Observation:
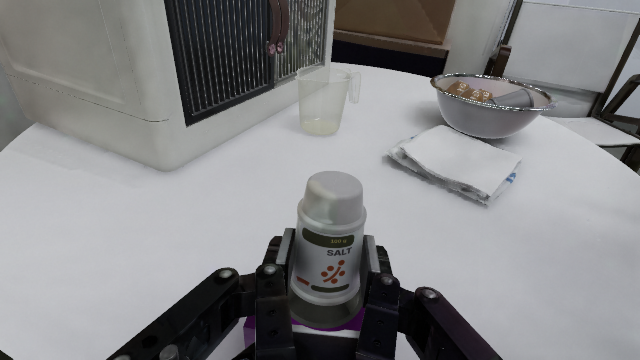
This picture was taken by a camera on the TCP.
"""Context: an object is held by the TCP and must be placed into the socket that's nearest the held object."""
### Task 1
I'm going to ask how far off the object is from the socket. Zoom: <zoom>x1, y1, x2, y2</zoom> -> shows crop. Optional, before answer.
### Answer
<zoom>200, 120, 420, 340</zoom>
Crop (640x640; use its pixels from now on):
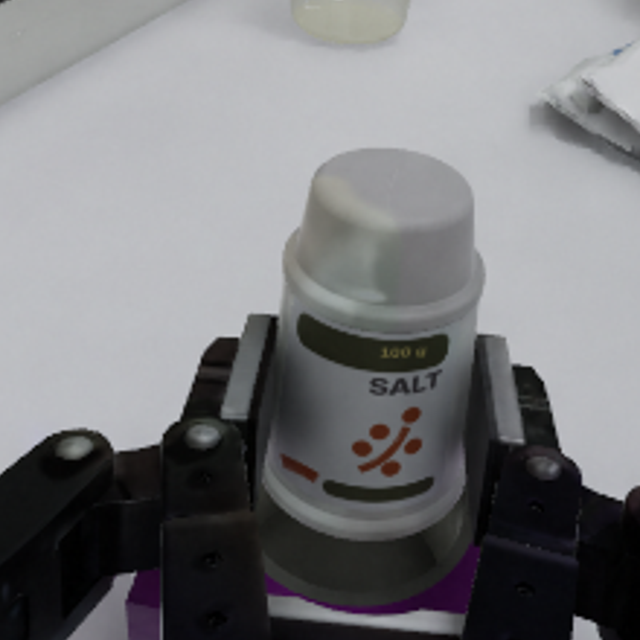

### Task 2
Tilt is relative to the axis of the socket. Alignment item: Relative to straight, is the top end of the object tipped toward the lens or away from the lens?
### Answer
The top end is tipped 6.7° away from the lens.

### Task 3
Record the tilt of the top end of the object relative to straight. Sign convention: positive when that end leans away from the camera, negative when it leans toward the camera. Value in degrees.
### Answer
6.7°

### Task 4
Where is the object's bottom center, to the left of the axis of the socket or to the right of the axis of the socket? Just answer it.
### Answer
Right

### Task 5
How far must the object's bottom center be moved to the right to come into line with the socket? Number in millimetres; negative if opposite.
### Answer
-1

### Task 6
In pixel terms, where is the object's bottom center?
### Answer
(361, 458)

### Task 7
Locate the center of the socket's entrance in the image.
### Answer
(352, 486)

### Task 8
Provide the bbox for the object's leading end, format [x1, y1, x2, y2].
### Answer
[256, 389, 465, 543]

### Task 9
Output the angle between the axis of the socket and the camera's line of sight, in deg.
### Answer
37.9°

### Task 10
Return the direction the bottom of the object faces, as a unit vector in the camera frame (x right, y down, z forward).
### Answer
[-0.08, 0.89, 0.45]

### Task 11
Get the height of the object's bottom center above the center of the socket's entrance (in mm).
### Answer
9 mm

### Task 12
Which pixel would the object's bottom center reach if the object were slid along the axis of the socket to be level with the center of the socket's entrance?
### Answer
(357, 487)
